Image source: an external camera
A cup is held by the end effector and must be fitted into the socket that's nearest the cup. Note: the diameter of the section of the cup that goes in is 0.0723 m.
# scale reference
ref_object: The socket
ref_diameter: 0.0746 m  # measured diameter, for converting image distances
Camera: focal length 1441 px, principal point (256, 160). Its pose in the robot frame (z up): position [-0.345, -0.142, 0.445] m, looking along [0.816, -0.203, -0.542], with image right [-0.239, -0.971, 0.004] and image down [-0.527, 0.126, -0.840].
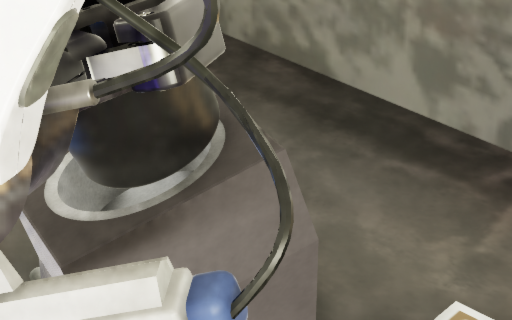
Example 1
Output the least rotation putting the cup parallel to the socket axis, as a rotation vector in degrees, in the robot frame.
[4, 8, -3]

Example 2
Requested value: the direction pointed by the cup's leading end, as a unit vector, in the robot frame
[0.05, -0.36, -0.93]

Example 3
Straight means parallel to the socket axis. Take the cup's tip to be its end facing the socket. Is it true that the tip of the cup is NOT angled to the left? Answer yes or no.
yes

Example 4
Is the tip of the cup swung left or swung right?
It's swung right.

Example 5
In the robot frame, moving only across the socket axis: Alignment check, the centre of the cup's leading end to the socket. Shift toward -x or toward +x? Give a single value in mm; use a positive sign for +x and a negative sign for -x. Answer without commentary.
-5.5

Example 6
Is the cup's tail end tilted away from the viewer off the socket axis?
No

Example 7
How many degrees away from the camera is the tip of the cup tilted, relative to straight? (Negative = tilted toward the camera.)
8.2°

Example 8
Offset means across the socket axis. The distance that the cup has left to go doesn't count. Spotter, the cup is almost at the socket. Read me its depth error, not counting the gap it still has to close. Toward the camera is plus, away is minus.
-5.1 mm

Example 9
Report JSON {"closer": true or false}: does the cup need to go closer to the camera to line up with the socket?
{"closer": true}
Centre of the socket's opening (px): (134, 161)
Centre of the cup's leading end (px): (151, 137)
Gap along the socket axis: 5.2 mm
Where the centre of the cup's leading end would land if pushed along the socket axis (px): (154, 147)
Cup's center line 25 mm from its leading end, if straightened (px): (131, 92)
